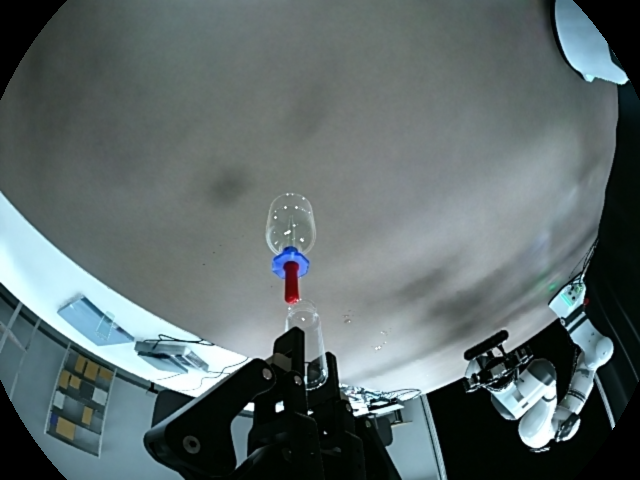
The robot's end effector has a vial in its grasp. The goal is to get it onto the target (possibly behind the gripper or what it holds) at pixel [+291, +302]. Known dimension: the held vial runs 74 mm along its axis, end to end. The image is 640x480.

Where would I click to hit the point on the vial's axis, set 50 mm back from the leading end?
(304, 350)
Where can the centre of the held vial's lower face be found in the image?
(302, 309)
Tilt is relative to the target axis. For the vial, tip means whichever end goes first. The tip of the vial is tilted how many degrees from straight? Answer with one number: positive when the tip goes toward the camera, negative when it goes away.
-22°
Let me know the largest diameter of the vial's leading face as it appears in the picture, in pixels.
28 px
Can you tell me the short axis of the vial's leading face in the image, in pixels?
23 px
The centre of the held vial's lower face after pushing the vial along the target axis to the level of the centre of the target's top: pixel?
(302, 302)
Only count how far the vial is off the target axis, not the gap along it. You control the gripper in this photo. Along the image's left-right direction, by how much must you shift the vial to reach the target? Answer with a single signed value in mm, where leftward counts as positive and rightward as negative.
+9 mm
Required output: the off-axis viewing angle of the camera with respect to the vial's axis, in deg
35 deg
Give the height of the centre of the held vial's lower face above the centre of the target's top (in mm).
7 mm
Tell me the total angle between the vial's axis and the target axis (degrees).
22 deg
